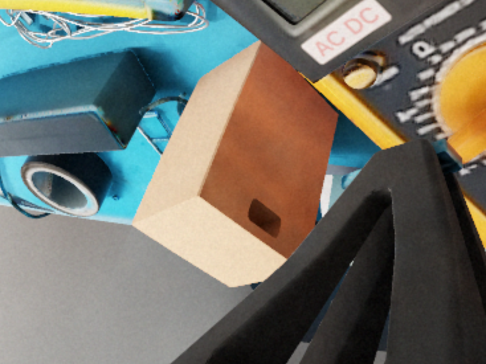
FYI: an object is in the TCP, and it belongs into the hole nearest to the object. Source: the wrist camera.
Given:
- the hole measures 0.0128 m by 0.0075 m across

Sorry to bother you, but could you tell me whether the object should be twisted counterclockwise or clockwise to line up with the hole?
Clockwise
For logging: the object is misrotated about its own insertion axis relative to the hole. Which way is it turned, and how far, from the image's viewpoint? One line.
counterclockwise 7 degrees
